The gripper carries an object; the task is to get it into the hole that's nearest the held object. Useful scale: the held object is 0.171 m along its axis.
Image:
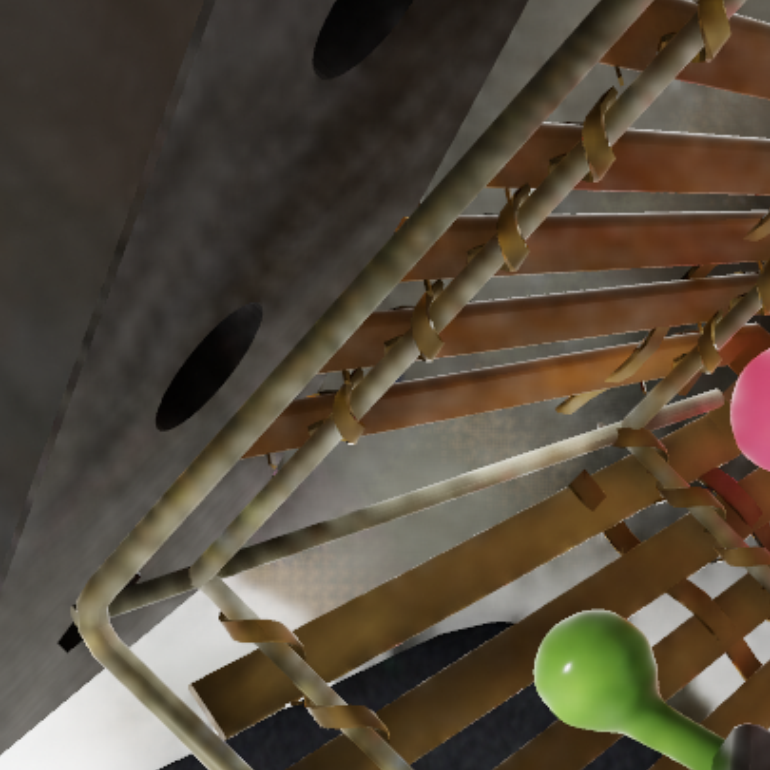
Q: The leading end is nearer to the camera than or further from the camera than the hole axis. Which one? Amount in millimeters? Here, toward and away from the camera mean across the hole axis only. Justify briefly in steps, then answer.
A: Leading end at (550, 630), hole at (209, 367)
Gap along the axis ≈ 54.5 mm
Pushed straight in, it lands at (217, 343)
Its miss has a component of 10.4 px nearer to the camera
Scale that way ≈ 2.24 px/mm
Offset = 10.4 / 2.24 = 4.6 mm
Final answer: 4.6 mm nearer
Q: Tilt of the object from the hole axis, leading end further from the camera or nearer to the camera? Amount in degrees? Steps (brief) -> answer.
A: If it were straight, the object would be seen about 90° from end-on
It's seen about 92° from end-on
Its rear end leans 92 - 90 = 2° further from the camera, so its leading end points nearer to the camera
Final answer: 2 deg nearer
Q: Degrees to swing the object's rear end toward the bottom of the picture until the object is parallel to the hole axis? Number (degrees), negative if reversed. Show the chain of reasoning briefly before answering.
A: Leading end at (550, 630)
20 mm back along its center line: (667, 736)
If it were straight, that would be at (671, 733)
The difference has a component of 4.7 px toward the bottom of the picture
At about 7.91 px/mm, that's 4.7 / 7.91 = 0.6 mm
Its rear end leans asin(0.6 / 20) = 2° that way, so its leading end points toward the top of the picture
Final answer: -2
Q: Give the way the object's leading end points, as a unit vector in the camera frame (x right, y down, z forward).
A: [-0.73, -0.67, -0.09]
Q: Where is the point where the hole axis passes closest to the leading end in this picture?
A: (535, 648)
